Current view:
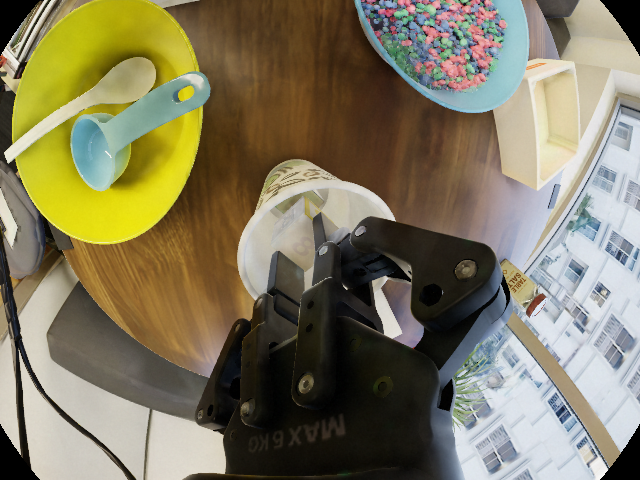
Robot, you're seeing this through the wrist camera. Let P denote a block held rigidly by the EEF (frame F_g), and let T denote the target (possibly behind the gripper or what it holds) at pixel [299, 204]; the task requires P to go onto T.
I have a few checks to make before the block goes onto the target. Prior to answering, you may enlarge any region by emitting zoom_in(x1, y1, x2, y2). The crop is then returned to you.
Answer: zoom_in(250, 150, 360, 260)
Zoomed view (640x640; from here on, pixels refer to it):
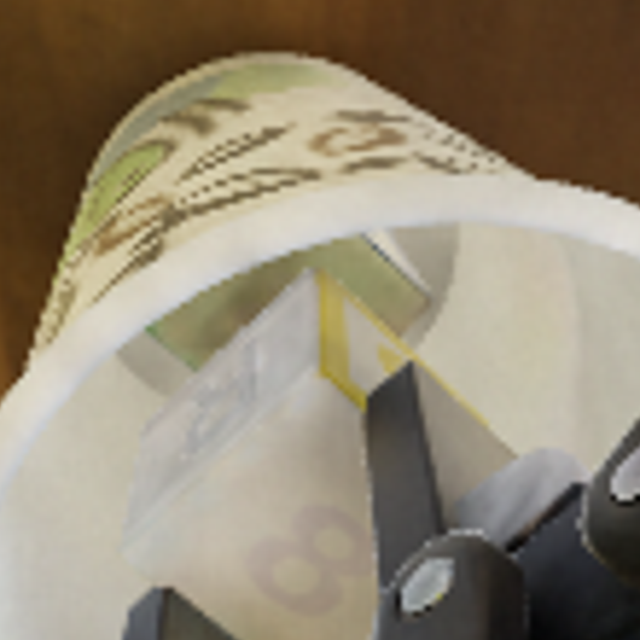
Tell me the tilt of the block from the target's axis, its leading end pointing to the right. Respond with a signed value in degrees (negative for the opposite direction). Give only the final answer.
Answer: 9
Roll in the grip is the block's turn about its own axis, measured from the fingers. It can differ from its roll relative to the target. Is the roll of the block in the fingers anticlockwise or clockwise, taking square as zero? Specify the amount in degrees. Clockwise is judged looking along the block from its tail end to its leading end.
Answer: 0 deg
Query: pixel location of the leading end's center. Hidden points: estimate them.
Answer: (316, 423)
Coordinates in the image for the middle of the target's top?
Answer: (288, 315)
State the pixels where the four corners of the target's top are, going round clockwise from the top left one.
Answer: (287, 166), (440, 304), (291, 452), (133, 327)
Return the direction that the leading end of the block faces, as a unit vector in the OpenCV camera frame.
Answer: [-0.06, -0.52, 0.85]
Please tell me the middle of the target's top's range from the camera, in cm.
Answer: 20.2 cm
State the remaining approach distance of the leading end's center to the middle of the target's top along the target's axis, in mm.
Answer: 32.9 mm
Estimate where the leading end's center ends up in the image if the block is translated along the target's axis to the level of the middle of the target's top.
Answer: (277, 317)
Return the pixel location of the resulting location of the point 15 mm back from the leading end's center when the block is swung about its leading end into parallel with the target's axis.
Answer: (338, 485)
